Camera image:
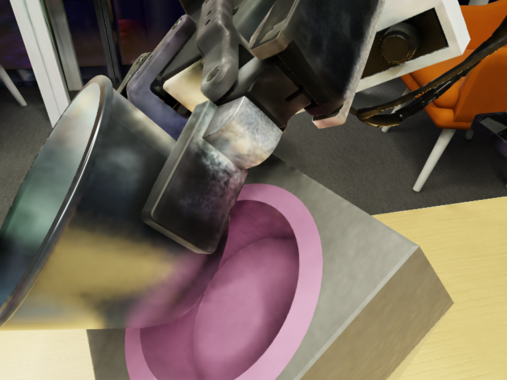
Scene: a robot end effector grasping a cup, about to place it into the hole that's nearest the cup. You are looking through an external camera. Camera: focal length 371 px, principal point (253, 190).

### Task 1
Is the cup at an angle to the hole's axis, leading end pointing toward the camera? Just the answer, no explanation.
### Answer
yes
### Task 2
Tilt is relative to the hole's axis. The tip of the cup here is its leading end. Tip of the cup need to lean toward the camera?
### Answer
No
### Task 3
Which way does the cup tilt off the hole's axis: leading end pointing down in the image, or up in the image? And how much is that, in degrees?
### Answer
12° up
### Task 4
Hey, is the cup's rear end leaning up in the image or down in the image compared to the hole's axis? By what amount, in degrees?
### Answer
12° down
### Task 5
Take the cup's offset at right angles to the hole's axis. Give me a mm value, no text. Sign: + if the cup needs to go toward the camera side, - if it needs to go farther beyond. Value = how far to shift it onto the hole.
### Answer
13.8
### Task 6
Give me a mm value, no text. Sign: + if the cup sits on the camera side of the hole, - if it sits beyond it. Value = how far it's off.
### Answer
-13.8
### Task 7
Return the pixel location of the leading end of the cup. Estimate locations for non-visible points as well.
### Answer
(182, 245)
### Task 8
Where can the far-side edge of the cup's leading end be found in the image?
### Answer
(155, 227)
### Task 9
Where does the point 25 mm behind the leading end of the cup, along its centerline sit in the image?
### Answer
(121, 223)
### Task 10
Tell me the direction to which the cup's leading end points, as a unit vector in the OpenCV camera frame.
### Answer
[0.71, 0.39, 0.58]
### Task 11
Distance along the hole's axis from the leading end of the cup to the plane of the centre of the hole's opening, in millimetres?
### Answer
10.4 mm
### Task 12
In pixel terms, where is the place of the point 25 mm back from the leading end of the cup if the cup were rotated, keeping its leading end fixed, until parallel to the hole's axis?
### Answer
(132, 211)
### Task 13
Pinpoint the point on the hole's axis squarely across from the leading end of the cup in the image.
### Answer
(193, 271)
